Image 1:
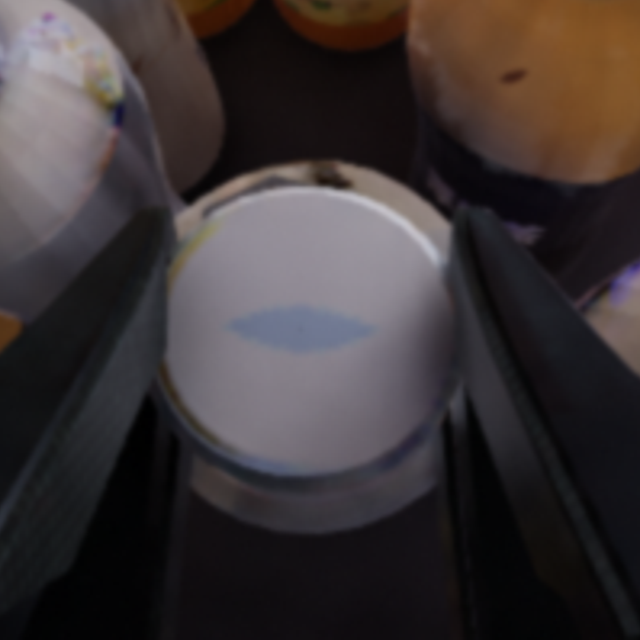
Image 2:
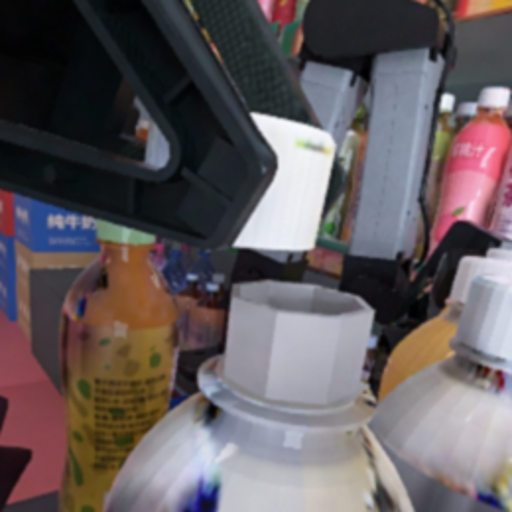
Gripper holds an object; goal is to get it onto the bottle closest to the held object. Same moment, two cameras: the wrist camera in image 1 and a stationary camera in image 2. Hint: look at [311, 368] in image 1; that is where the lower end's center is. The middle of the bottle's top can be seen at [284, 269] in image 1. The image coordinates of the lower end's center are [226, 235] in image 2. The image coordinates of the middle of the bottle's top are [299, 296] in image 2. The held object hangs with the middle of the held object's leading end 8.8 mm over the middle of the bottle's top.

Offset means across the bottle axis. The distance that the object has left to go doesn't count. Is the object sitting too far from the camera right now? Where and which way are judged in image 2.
Yes

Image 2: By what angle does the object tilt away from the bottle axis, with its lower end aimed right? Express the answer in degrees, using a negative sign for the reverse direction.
-3

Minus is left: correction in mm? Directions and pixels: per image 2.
14.2 mm

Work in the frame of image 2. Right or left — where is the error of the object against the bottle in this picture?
Left
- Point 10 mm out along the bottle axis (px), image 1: [278, 247]
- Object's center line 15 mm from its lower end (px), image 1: [302, 337]
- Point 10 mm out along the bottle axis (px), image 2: [308, 239]
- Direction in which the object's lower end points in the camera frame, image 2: [-0.16, 0.93, 0.34]
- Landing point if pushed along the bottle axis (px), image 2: [221, 283]
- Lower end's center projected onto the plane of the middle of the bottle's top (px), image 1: [313, 379]
